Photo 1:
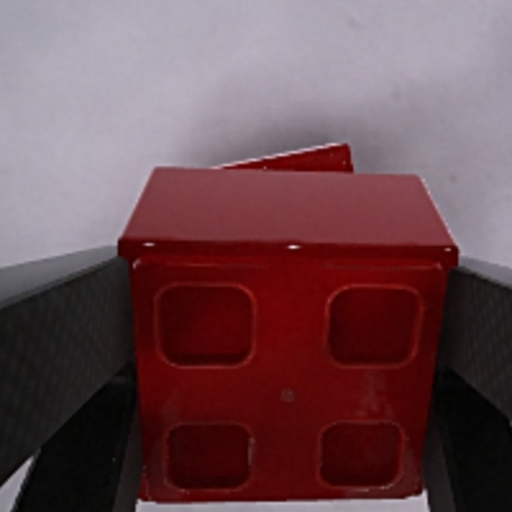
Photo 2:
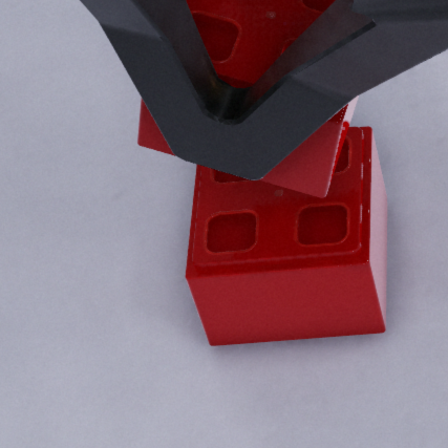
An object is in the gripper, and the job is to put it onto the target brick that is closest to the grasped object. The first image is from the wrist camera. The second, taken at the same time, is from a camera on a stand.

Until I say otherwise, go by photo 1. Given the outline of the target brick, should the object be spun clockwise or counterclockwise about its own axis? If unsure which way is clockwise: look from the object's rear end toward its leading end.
counterclockwise

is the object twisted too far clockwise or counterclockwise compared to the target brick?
clockwise

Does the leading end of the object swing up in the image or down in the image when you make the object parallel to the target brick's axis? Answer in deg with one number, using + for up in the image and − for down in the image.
-18

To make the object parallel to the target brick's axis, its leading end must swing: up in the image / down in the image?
down

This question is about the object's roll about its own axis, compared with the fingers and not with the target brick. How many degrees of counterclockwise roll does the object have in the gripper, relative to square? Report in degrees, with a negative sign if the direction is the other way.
0

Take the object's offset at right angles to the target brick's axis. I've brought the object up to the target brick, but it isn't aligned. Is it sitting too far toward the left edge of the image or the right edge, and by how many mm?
The right edge, 1.9 mm

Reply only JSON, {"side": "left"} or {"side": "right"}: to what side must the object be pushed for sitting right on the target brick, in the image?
{"side": "left"}

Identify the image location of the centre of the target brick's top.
(270, 262)

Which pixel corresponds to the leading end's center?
(285, 288)

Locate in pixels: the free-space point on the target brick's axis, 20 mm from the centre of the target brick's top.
(270, 289)

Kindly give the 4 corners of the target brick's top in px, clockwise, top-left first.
(155, 188), (343, 152), (377, 331), (197, 370)

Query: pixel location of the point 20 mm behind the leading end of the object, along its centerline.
(288, 389)

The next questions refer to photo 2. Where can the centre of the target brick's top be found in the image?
(278, 192)

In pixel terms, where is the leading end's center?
(256, 100)

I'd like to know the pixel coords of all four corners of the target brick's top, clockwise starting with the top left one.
(202, 138), (363, 123), (360, 250), (189, 265)

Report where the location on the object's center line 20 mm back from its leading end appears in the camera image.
(270, 18)

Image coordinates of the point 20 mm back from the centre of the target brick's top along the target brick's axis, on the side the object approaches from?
(255, 112)

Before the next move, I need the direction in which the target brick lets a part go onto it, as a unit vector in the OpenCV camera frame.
[0.16, 0.67, 0.73]

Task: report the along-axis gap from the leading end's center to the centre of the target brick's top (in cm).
2.07 cm

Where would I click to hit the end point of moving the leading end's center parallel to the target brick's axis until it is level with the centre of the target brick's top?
(280, 184)

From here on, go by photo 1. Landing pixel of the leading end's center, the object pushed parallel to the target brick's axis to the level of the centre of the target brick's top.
(282, 261)
